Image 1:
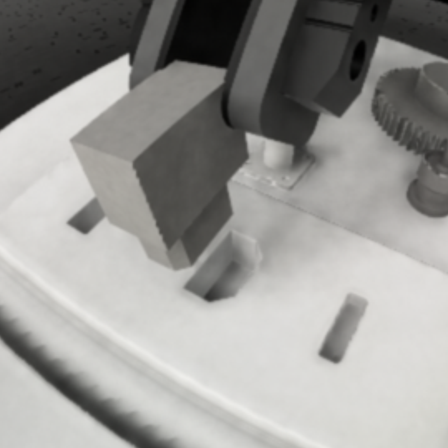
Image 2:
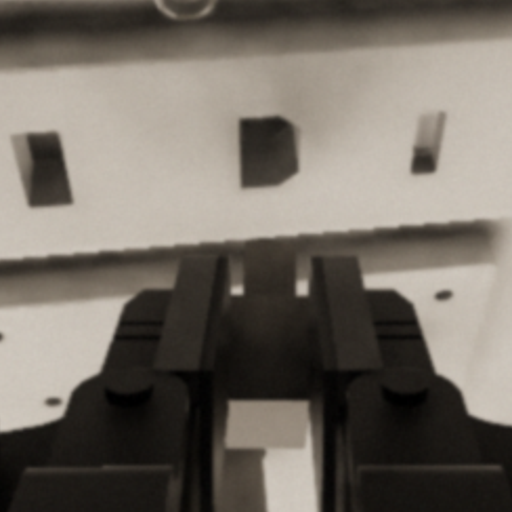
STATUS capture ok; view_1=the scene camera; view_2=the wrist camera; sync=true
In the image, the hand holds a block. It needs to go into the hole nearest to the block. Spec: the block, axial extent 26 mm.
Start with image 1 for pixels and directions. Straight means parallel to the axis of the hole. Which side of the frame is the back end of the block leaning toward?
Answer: Left

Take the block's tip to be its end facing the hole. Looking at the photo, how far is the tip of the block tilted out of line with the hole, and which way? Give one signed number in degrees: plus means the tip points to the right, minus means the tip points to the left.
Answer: 9°

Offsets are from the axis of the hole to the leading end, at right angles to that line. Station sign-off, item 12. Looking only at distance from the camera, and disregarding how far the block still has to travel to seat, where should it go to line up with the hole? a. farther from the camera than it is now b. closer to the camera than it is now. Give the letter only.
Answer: a

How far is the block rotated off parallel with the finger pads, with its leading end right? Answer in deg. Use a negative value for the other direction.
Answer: 0
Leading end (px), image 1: (194, 231)
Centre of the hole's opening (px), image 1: (227, 266)
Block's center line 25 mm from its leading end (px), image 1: (156, 107)
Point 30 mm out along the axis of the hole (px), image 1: (225, 148)
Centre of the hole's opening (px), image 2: (270, 153)
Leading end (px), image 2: (269, 264)
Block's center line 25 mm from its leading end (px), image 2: (267, 419)
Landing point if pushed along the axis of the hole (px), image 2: (260, 181)
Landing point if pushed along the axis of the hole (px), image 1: (201, 288)

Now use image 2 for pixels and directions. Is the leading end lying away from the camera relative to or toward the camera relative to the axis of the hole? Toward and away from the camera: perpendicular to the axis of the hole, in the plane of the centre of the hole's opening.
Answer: Away

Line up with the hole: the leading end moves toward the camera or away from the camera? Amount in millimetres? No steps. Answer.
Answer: Toward, 7 mm

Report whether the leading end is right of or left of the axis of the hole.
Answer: Left

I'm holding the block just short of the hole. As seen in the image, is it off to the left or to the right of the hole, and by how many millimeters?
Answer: To the left, 2 mm
